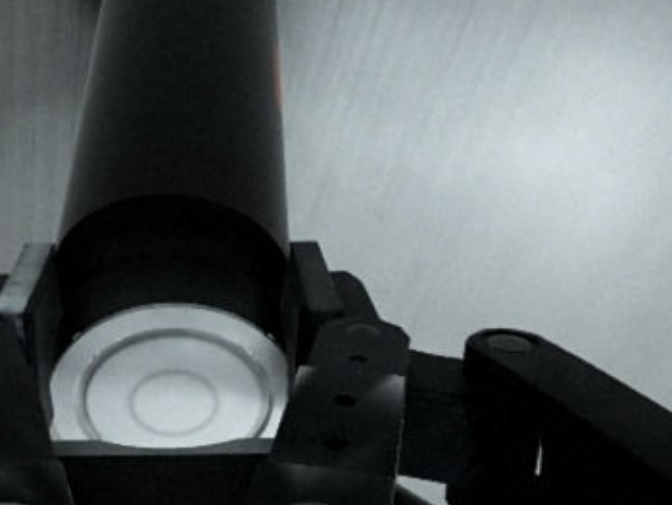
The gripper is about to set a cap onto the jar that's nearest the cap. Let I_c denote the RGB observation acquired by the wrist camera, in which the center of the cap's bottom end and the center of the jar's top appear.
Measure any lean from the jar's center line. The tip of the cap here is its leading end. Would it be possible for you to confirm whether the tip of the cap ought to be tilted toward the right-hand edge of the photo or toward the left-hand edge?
It ought to be tilted toward the right-hand edge.

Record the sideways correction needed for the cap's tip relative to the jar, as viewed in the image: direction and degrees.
Right, 3°

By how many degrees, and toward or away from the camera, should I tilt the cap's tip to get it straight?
8 degrees, toward the camera.

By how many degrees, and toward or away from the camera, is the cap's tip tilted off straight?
8 degrees, away from the camera.

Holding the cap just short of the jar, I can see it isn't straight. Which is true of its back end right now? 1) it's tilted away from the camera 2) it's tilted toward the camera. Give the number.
2

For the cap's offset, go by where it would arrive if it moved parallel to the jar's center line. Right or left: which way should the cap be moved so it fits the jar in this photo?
left

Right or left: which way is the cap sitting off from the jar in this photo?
right

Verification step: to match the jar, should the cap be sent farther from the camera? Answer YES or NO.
NO
